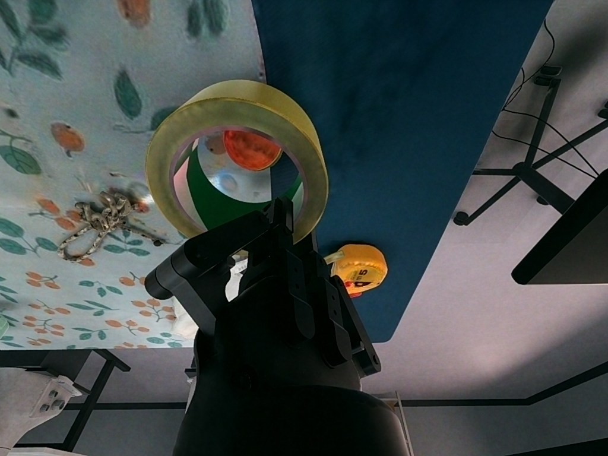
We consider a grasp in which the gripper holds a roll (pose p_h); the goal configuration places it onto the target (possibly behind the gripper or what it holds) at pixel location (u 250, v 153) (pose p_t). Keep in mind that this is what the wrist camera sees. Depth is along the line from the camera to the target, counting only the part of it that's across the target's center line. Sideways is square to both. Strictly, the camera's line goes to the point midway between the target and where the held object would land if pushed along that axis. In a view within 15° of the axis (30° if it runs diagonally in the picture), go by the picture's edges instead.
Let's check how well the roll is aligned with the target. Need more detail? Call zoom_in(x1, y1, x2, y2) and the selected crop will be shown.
zoom_in(150, 40, 370, 260)
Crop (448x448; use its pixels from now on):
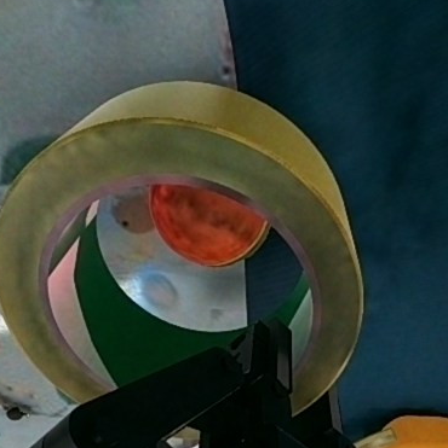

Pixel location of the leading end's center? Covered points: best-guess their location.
(204, 245)

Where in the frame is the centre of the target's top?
(203, 231)

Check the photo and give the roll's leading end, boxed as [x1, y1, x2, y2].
[50, 81, 346, 360]

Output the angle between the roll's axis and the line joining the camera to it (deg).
26°

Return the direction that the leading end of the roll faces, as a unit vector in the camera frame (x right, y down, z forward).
[-0.04, -0.63, 0.78]

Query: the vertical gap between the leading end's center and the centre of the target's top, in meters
0.0063 m

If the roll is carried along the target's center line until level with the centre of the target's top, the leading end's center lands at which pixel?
(206, 236)

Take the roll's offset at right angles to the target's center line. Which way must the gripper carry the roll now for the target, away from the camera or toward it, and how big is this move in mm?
Toward the camera, 1.6 mm.

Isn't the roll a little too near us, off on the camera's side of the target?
No

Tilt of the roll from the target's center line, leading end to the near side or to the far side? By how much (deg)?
far side, 4°

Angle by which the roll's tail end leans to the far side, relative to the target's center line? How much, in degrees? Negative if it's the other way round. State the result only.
-4

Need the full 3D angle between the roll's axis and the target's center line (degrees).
5°

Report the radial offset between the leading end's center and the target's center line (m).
0.0023 m
